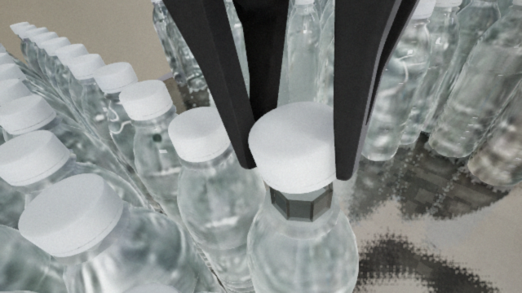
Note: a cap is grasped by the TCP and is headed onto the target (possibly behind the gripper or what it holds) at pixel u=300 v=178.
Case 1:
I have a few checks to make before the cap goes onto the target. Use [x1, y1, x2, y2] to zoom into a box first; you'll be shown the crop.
[230, 110, 360, 240]
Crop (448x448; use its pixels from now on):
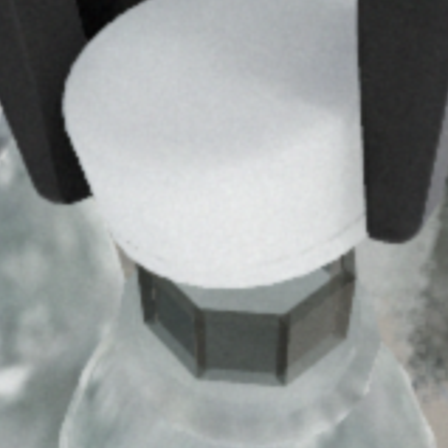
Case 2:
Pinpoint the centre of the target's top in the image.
[244, 235]
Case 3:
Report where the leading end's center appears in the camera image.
[244, 171]
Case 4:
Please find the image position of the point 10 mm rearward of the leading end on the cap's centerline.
[223, 92]
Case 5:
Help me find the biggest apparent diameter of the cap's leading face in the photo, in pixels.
302
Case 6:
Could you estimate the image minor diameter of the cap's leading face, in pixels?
209
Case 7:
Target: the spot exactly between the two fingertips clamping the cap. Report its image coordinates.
[229, 210]
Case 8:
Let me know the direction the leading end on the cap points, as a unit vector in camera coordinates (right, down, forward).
[0.29, 0.73, 0.62]
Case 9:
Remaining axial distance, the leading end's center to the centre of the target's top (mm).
8.8 mm
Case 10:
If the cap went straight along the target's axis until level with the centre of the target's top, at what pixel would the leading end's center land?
[244, 231]
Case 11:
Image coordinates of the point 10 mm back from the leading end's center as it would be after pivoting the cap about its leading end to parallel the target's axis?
[245, 91]
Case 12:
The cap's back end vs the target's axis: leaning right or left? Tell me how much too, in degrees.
10.8 degrees left
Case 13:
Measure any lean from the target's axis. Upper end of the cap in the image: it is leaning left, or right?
left
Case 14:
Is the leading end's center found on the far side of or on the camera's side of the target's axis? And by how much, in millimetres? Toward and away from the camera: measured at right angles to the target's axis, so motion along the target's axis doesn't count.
0.6 mm to the far side
